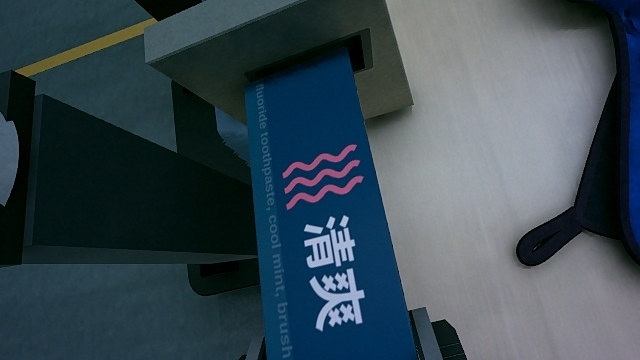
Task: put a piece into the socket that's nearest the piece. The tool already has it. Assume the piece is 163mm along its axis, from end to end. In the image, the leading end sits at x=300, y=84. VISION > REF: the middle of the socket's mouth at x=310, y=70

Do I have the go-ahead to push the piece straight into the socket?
Not yet. Tilt the piece's tail end 10° to the far side, pivoting on its leading end. Shift the piece 6.1 mm right and 1.9 mm to the near side. Then slide it straight in.
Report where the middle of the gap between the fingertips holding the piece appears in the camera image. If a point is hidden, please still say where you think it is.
x=344, y=345
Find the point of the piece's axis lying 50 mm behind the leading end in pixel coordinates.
x=313, y=175
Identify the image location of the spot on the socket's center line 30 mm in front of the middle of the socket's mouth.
x=321, y=126
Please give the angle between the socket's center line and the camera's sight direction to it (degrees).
59°
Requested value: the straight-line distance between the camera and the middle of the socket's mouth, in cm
19.4 cm
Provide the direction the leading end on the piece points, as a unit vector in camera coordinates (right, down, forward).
[-0.13, -0.90, 0.41]
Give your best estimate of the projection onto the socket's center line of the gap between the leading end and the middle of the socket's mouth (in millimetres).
5.5 mm
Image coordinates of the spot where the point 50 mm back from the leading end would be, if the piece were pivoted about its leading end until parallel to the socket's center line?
x=317, y=181
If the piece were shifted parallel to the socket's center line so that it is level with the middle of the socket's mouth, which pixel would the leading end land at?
x=298, y=74
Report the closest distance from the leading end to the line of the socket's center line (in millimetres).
6.4 mm
